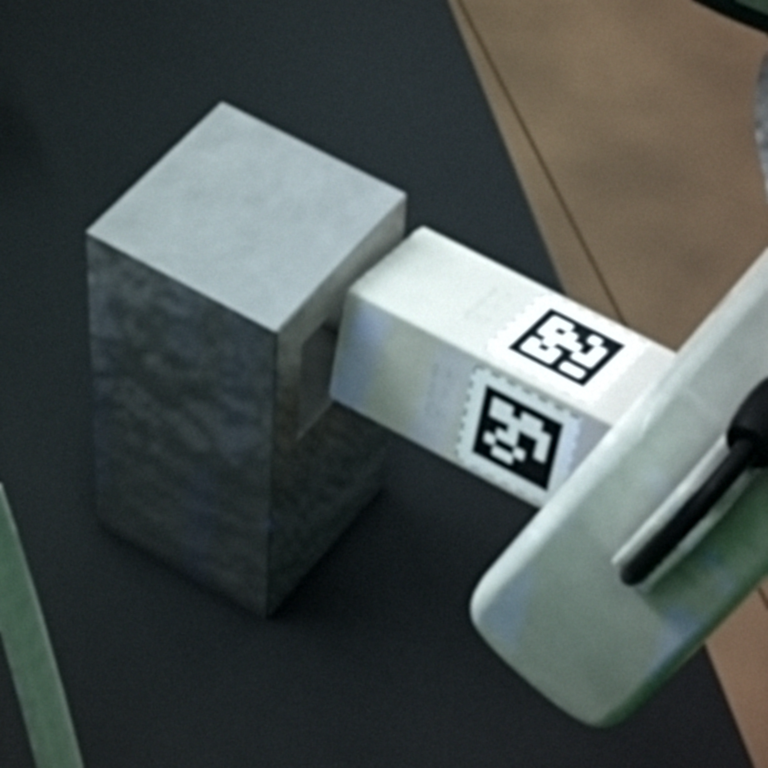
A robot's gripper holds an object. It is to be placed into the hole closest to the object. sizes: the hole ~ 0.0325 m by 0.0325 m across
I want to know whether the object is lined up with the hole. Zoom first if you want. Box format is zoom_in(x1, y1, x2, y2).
zoom_in(280, 100, 730, 550)
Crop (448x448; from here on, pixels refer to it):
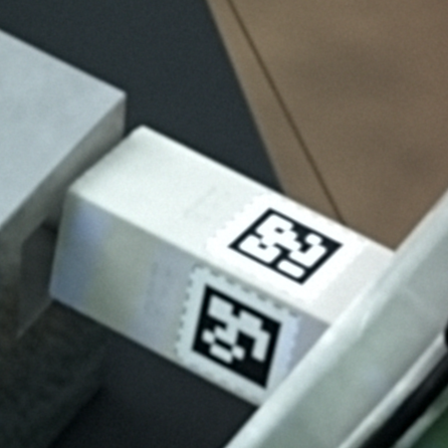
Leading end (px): (94, 209)
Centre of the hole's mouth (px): (60, 248)
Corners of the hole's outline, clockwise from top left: (103, 156), (96, 252), (17, 339), (21, 243)
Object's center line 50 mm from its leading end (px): (282, 306)
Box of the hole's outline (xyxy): [17, 156, 103, 339]
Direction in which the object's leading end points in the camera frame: [-0.83, -0.44, 0.34]
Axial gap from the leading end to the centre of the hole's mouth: 2 mm
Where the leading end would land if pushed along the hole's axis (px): (88, 206)
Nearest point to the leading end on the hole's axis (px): (65, 251)
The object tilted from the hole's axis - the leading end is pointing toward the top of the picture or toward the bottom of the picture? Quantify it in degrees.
Down, 0.1 deg
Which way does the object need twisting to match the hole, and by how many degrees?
Counterclockwise, 10.6°
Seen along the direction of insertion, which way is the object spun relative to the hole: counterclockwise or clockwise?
It's spun clockwise.
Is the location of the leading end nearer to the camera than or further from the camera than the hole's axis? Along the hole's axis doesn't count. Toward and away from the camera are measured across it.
Further
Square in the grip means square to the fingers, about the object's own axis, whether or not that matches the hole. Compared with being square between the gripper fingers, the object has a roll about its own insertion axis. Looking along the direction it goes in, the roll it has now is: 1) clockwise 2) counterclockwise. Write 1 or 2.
1
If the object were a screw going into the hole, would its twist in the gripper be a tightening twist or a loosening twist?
It would be a tightening twist of 9.9 degrees.
